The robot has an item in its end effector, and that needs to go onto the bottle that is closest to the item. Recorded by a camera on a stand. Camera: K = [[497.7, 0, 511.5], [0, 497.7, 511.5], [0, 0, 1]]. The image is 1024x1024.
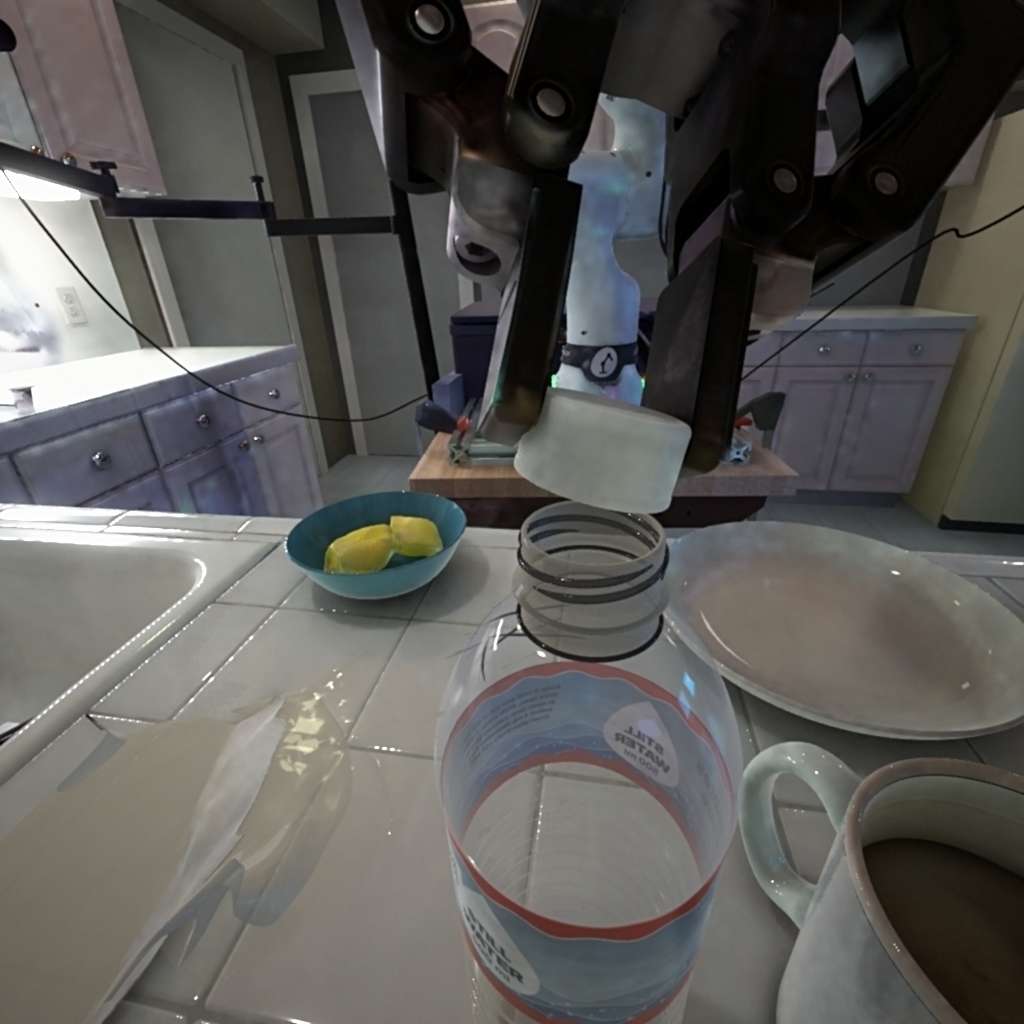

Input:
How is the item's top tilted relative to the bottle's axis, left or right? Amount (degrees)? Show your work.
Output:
Lower end at (590, 482)
10 mm back along its center line: (607, 423)
If it were straight, that would be at (592, 422)
The difference has a component of 15.0 px right
At about 6.49 px/mm, that's 15.0 / 6.49 = 2.3 mm
Its top leans asin(2.3 / 10) = 13° that way, so its lower end points left
So: right, 13°
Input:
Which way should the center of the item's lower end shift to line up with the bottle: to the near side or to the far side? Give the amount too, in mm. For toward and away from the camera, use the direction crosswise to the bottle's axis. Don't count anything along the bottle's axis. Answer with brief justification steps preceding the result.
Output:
Lower end at (590, 482), bottle at (592, 528)
Gap along the axis ≈ 7.6 mm
Pushed straight on, it lands at (588, 523)
Its miss has a component of 4.6 px to the far side
Scale that way ≈ 2.75 px/mm
Offset = 4.6 / 2.75 = 1.7 mm
So: near side, 1.7 mm
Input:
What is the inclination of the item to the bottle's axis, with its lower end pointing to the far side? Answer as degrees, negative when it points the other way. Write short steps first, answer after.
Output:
If it were straight, the item would be seen about 67° from end-on
It's seen about 76° from end-on
Its top leans 76 - 67 = 9° to the far side, so its lower end points to the near side
So: -9
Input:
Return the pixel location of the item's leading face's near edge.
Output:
(591, 506)
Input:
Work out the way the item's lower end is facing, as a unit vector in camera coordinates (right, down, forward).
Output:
[-0.22, 0.91, 0.34]
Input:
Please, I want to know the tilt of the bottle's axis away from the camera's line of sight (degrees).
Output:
62°
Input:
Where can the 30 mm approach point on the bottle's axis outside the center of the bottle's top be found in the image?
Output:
(600, 340)
